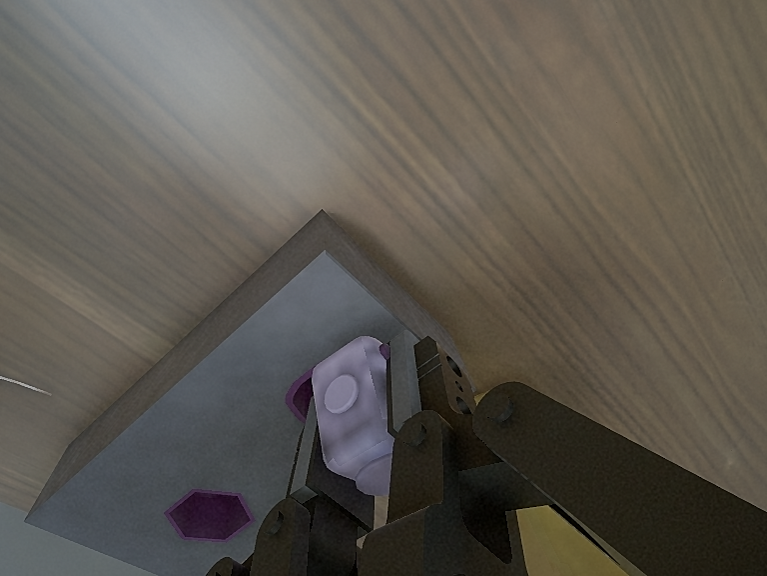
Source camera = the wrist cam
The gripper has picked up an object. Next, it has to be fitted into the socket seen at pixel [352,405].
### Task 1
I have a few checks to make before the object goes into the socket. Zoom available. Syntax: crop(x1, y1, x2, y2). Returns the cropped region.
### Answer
crop(150, 90, 580, 520)
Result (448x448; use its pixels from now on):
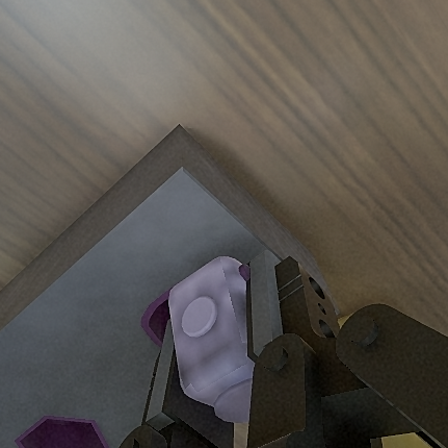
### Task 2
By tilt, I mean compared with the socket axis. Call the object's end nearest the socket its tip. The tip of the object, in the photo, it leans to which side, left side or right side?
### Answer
left
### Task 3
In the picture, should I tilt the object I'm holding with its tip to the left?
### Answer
No
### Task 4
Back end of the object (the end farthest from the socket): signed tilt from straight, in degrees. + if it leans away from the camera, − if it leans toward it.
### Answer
13°
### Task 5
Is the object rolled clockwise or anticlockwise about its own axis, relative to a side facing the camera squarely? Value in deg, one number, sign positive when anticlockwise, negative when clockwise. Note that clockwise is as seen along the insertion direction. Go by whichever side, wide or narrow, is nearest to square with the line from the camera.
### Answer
31
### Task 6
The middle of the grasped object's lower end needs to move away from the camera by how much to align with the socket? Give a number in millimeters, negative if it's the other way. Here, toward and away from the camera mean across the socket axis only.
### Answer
26.0
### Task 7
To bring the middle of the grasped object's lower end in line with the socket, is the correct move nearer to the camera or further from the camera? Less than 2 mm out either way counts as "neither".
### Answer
further
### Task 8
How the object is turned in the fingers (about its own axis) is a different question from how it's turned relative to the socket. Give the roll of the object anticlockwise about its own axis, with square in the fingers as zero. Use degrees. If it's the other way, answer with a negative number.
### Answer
0
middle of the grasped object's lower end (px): (228, 289)
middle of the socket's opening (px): (211, 328)
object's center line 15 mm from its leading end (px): (239, 334)
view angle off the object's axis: 52°
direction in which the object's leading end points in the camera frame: [-0.21, -0.65, 0.73]
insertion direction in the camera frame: [-0.14, -0.47, 0.87]
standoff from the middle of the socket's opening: 13.6 mm
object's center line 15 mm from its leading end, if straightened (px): (235, 326)
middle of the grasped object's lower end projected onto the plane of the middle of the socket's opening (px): (223, 262)
